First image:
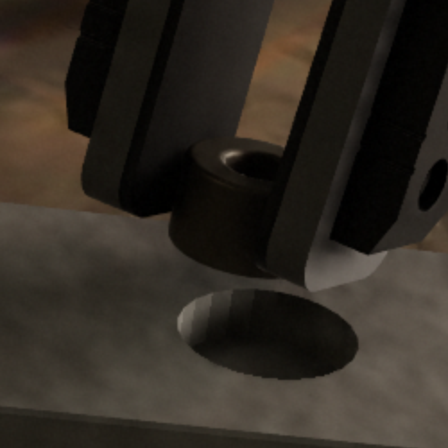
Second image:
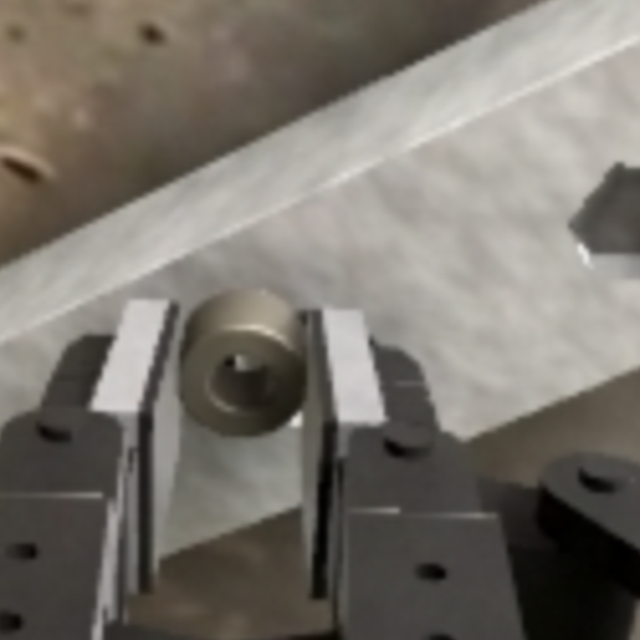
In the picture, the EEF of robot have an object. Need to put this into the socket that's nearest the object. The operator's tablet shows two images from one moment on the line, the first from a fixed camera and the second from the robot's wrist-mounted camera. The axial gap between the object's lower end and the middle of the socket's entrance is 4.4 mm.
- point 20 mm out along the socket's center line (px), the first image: (294, 177)
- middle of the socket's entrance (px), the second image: (310, 370)
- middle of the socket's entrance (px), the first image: (268, 333)
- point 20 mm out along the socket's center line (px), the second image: (308, 465)
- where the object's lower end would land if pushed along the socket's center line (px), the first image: (234, 282)

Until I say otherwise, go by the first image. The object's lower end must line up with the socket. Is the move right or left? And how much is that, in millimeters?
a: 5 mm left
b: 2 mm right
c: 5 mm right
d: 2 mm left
c

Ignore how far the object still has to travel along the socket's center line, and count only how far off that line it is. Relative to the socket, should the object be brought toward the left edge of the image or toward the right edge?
It should be brought toward the right edge.
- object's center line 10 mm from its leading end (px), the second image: (242, 382)
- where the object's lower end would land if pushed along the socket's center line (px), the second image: (246, 323)
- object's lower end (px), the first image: (239, 248)

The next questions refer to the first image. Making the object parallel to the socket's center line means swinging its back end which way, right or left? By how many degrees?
left, 4 degrees

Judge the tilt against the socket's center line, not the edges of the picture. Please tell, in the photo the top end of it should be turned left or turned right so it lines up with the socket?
left
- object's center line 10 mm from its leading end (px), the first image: (258, 170)

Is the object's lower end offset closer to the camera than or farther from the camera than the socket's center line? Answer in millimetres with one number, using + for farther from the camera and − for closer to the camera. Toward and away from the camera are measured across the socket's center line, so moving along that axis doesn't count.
11

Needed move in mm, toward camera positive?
11 mm

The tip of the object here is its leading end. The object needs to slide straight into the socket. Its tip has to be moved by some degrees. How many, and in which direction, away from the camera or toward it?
5 degrees, away from the camera.

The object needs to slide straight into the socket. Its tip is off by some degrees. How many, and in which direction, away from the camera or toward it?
5 degrees, toward the camera.
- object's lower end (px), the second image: (244, 342)
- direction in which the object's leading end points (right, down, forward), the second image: [0.00, -0.41, 0.91]
